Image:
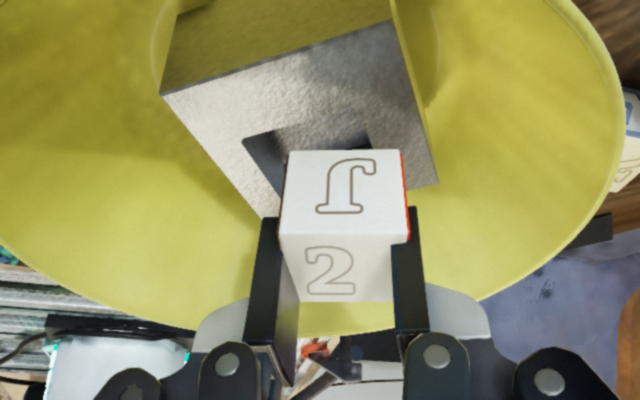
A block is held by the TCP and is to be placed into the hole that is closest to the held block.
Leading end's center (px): [344, 187]
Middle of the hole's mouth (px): [316, 160]
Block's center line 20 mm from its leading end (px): [343, 240]
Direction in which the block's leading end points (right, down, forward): [0.05, -0.72, 0.69]
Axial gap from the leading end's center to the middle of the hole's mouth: 15.2 mm
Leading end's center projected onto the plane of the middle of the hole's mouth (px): [342, 148]
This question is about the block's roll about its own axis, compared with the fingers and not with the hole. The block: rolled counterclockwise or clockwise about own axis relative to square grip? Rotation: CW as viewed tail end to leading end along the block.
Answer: Clockwise
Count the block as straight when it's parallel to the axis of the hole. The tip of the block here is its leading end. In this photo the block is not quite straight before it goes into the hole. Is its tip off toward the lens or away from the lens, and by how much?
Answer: Away from the lens, 7°
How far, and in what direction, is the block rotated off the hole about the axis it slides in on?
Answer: 16 degrees clockwise
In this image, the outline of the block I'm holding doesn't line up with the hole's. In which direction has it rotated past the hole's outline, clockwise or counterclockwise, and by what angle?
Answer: Clockwise, 16°.
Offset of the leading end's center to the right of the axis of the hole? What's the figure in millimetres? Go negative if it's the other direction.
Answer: +8.4
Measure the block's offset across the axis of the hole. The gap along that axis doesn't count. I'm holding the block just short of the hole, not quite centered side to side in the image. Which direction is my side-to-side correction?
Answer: Leftward.
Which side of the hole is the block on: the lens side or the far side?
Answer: the lens side
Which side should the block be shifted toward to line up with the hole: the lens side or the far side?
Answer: the far side
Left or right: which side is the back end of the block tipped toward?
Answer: Left
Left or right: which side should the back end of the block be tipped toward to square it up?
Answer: Right
